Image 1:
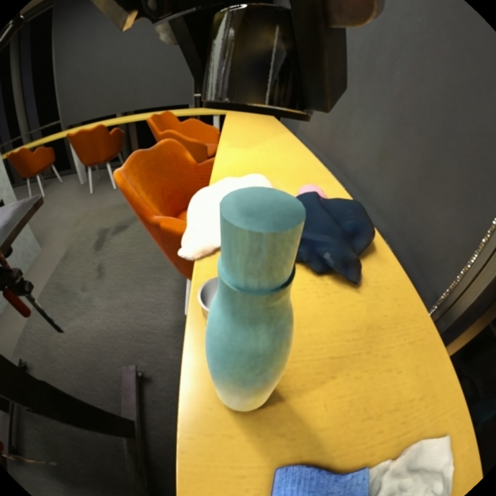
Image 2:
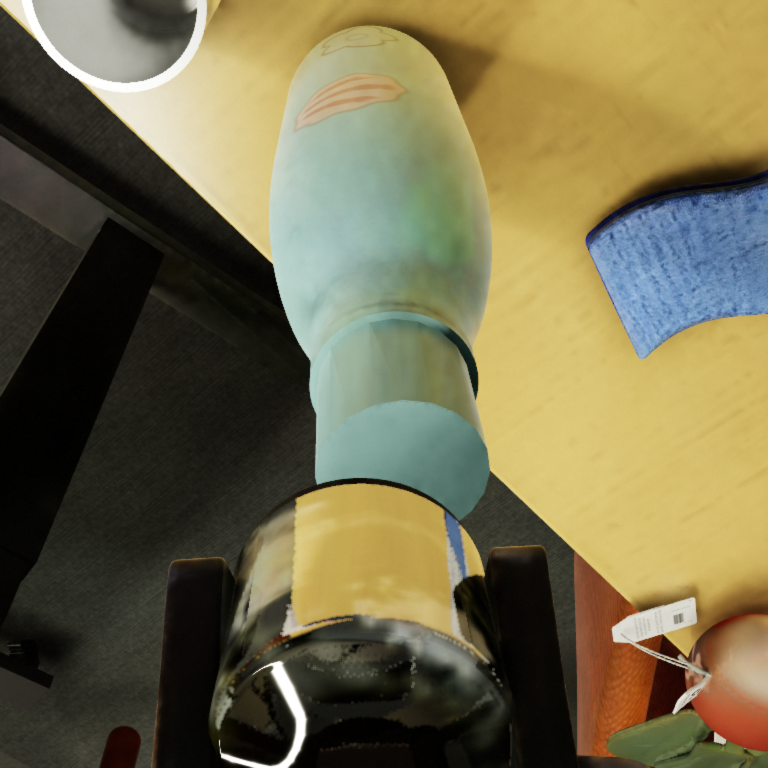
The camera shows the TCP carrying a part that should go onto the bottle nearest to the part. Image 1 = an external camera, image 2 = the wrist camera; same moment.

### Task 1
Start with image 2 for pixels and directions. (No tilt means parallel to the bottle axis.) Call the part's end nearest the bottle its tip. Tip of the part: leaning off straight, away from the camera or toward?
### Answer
Away
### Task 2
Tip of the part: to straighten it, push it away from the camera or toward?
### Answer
Toward
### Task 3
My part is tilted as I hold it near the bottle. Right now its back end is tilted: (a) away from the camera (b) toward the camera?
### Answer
b
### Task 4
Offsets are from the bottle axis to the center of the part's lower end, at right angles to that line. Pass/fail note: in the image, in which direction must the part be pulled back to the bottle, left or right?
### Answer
Right
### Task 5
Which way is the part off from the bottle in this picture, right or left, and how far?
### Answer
Left, 8.3 mm
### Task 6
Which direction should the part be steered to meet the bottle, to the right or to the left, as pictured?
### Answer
It should be steered to the right.
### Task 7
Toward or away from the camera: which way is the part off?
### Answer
Toward the camera
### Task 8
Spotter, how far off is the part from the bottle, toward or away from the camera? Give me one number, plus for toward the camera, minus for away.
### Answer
+4.7 mm
